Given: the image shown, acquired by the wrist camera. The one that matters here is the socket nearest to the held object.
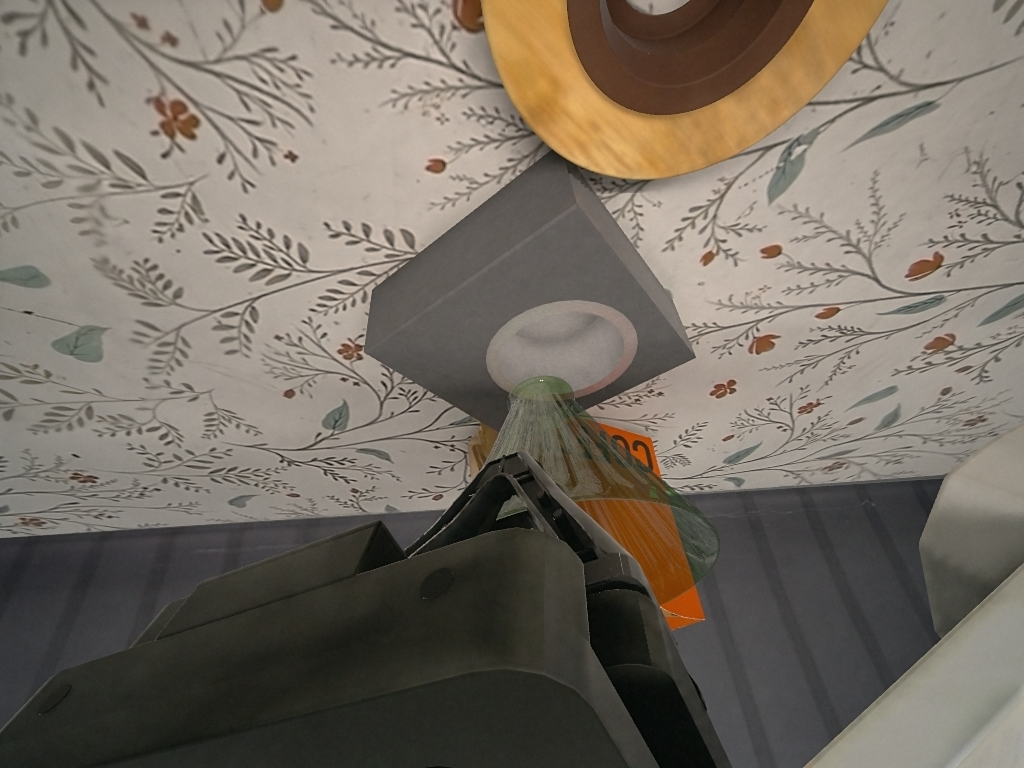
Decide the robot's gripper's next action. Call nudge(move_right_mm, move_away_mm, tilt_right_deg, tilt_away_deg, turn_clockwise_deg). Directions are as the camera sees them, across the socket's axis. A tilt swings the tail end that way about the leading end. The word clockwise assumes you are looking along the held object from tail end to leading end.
nudge(11.8, -22.3, -1, 8, 0)
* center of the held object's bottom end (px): [540, 398]
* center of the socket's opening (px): [561, 356]
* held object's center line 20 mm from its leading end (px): [546, 433]
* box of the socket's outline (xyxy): [499, 311, 623, 394]
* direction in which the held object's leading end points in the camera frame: [-0.08, -0.70, 0.71]
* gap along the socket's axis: 3.3 mm
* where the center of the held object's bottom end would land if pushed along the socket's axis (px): [539, 392]
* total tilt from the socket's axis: 8°
